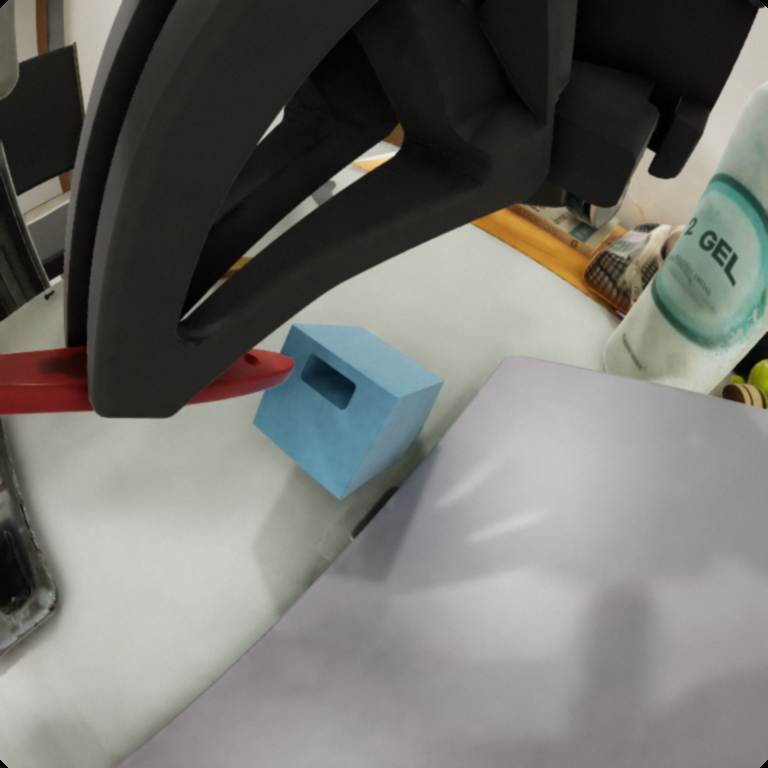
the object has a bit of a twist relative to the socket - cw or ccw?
cw

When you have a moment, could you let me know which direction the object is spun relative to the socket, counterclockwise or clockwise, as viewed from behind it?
Clockwise

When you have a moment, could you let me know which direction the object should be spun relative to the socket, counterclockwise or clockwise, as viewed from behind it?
Counterclockwise

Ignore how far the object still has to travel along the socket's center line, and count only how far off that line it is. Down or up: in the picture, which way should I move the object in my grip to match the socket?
down

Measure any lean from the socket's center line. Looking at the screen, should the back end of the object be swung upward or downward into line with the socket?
downward

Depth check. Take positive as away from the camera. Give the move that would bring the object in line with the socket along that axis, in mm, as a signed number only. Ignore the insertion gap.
-6.4
